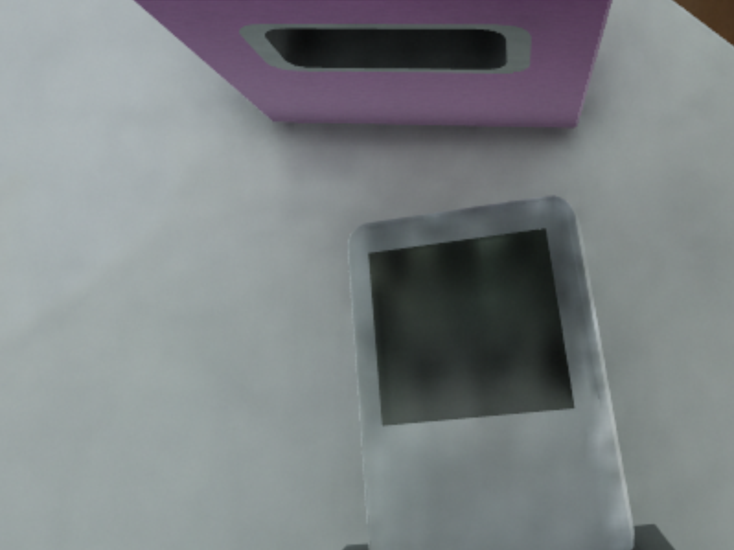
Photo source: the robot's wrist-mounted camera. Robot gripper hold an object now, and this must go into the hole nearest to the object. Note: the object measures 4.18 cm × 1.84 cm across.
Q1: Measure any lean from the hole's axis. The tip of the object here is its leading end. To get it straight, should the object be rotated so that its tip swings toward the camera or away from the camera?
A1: Toward the camera
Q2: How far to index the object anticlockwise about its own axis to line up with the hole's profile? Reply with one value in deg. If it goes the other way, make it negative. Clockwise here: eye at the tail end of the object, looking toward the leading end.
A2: -8
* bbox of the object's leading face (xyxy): [346, 190, 572, 233]
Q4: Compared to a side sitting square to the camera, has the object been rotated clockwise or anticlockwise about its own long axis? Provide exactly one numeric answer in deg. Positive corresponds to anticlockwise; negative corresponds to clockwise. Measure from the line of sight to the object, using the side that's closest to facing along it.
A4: 11
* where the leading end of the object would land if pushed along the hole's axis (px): (466, 50)
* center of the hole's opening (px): (388, 50)
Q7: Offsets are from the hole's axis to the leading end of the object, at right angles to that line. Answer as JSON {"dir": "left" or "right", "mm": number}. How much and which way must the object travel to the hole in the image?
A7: {"dir": "left", "mm": 15.7}
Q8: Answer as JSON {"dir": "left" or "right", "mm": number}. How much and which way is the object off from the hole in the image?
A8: {"dir": "right", "mm": 15.7}
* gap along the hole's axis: 32.2 mm
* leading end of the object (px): (461, 213)
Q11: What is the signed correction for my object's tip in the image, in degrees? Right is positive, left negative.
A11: 9°
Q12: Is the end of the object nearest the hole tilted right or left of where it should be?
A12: left
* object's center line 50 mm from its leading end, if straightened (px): (452, 518)
